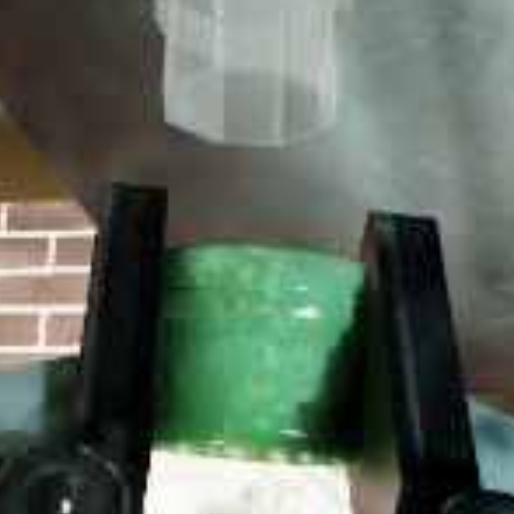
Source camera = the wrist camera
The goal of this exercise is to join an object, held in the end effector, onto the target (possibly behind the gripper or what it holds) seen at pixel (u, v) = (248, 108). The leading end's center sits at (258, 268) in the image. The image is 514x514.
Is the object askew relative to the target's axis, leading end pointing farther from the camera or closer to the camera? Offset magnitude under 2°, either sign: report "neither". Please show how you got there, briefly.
Leading end at (258, 268)
10 mm back along its center line: (253, 361)
If it were straight, that would be at (255, 357)
The difference has a component of 5.0 px farther from the camera
At about 2.83 px/mm, that's 5.0 / 2.83 = 1.8 mm
Its rear end leans asin(1.8 / 10) = 10° that way, so its leading end points closer to the camera
So: closer

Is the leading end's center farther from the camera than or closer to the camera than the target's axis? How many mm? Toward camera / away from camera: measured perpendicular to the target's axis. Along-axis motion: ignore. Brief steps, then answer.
Leading end at (258, 268), target at (248, 108)
Gap along the axis ≈ 18.3 mm
Pushed straight on, it lands at (262, 117)
Its miss has a component of 8.9 px farther from the camera
Scale that way ≈ 3.96 px/mm
Offset = 8.9 / 3.96 = 2.2 mm
So: farther, 2.2 mm

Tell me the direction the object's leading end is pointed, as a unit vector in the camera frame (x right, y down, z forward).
[0.08, -0.94, 0.32]

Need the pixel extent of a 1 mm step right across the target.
8.8
